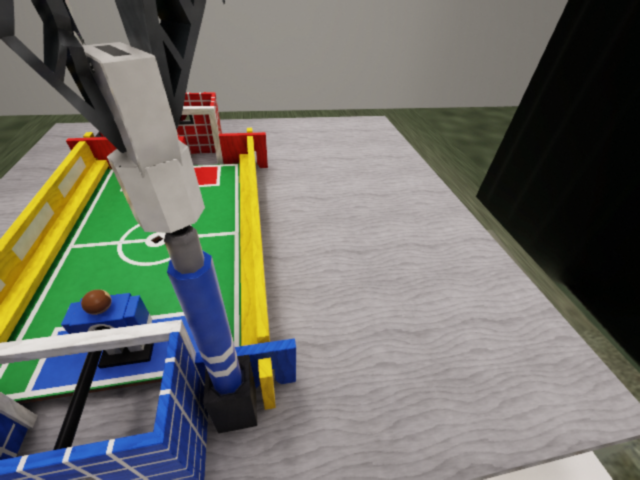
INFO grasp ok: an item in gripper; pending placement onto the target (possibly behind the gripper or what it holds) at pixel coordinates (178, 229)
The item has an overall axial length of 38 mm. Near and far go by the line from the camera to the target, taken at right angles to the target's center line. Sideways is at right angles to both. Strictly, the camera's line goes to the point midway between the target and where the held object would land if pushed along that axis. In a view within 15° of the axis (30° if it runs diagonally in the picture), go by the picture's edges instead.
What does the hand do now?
Swing the item's top 4° to the near side, pivoting on its bottom. Move the item 0.4 cm to the near side. Then guide it straight on.

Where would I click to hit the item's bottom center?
[171, 214]

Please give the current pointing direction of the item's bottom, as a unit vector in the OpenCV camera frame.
[0.00, 0.77, 0.64]

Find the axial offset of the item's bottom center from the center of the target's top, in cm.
0.2

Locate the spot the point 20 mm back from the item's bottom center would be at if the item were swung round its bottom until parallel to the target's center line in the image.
[148, 144]

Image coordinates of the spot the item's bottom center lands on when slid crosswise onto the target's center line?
[176, 222]
